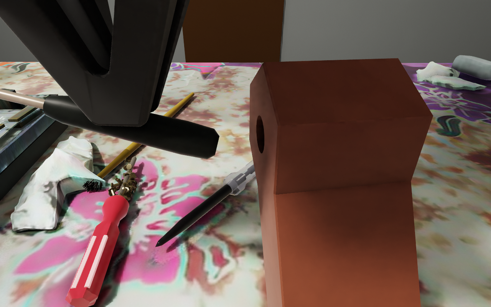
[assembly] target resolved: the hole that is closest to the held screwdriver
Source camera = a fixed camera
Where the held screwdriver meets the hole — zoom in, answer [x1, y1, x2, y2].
[120, 50, 330, 260]
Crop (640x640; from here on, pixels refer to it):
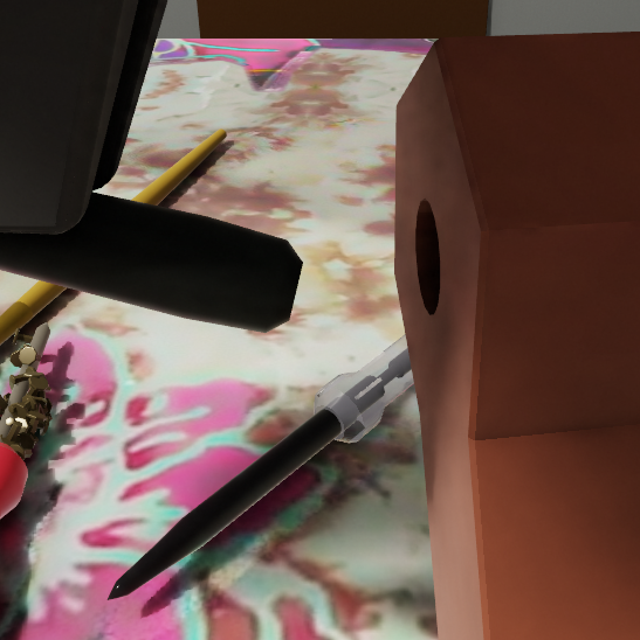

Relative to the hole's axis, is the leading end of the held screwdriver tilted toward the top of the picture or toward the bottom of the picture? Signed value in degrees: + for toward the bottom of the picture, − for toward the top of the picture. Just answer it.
18

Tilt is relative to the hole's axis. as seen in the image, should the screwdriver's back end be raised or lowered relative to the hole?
it should be lowered.

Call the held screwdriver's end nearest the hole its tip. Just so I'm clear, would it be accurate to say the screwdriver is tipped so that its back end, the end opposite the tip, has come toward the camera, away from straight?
No

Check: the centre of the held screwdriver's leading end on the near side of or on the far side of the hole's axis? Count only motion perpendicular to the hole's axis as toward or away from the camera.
near side

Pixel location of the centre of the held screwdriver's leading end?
[296, 291]

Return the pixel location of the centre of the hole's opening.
[427, 257]

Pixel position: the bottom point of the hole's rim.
[431, 315]

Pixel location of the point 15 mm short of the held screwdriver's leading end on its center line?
[146, 256]

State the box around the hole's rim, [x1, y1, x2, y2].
[415, 199, 440, 314]

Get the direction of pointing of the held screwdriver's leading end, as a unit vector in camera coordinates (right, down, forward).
[0.97, 0.23, 0.10]

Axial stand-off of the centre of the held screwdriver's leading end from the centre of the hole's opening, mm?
15.3 mm

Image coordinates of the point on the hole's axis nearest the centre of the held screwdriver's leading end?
[290, 266]

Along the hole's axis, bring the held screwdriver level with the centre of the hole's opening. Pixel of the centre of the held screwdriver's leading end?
[446, 280]
